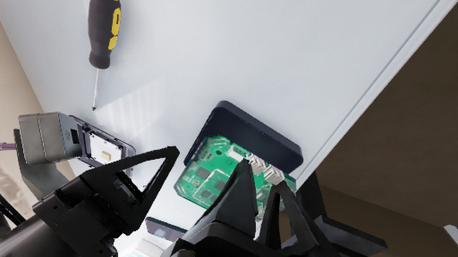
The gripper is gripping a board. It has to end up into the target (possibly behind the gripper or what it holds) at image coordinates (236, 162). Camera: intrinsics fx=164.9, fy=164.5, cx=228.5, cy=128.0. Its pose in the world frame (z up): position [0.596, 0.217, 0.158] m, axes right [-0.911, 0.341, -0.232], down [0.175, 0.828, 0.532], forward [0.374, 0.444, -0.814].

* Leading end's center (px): (230, 187)
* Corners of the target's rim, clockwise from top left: (217, 104), (306, 160), (249, 202), (182, 164)
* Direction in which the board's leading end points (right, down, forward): [0.15, -0.50, 0.85]
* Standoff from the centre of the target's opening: 3.03 cm
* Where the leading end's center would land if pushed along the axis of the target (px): (235, 166)
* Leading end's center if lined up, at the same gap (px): (230, 182)

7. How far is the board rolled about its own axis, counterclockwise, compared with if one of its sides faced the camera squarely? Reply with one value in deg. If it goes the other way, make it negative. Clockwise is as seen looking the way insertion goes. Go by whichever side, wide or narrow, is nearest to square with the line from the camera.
-24

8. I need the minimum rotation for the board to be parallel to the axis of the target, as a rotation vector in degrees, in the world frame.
[-1, 5, 0]

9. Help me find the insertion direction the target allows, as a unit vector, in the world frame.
[0.00, 0.00, -1.00]

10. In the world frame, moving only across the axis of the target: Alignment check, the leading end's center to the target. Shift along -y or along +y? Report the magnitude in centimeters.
0.69 cm -y

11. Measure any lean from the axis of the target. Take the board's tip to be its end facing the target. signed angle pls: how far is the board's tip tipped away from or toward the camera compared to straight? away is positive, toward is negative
+3°

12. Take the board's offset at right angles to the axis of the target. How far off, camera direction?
7.4 mm too far from the camera.

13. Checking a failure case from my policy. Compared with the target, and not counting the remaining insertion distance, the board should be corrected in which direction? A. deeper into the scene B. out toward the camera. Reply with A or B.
B

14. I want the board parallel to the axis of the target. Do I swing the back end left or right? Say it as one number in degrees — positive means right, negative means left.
-4

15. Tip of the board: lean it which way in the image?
Right

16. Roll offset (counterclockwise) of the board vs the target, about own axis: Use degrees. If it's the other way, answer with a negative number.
-1
